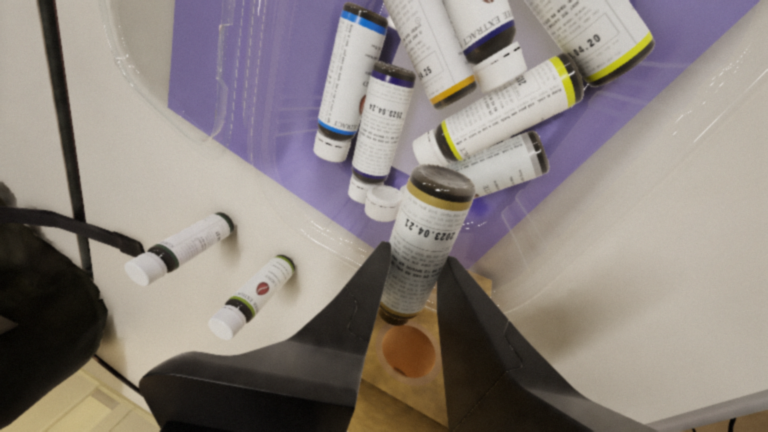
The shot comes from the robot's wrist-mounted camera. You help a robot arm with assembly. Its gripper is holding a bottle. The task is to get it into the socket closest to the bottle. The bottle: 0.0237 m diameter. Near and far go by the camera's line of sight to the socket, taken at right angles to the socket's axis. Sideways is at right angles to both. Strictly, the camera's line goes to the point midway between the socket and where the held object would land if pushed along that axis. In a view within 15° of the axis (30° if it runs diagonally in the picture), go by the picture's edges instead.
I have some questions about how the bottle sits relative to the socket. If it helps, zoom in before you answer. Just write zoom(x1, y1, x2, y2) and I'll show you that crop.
zoom(240, 122, 550, 432)
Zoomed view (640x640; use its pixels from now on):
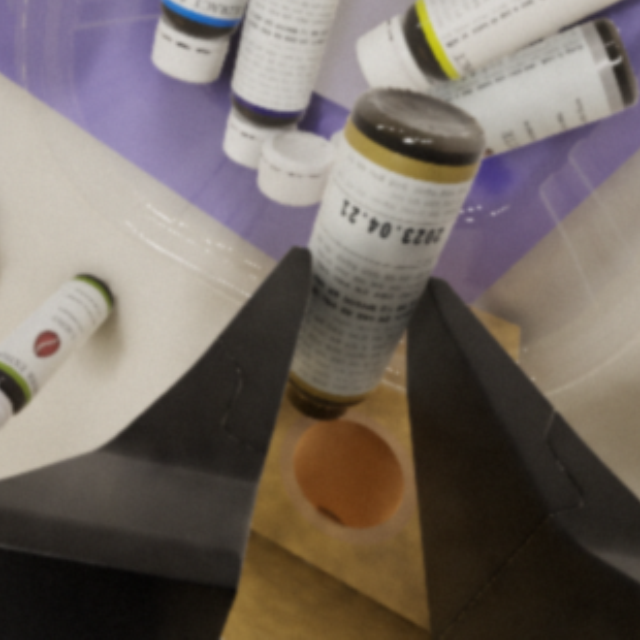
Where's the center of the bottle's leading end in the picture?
(318, 390)
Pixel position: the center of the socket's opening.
(349, 468)
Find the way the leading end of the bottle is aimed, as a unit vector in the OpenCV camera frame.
[-0.23, 0.84, 0.50]
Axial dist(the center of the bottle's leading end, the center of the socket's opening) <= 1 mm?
No
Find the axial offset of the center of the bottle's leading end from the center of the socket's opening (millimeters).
16.7 mm
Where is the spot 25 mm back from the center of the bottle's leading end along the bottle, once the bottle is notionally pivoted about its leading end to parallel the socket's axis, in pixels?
(347, 310)
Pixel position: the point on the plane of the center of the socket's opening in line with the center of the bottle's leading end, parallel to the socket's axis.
(302, 435)
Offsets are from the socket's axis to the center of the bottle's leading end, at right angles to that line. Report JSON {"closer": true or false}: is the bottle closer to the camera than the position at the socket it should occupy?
{"closer": false}
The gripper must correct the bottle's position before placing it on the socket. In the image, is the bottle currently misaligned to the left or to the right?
To the left
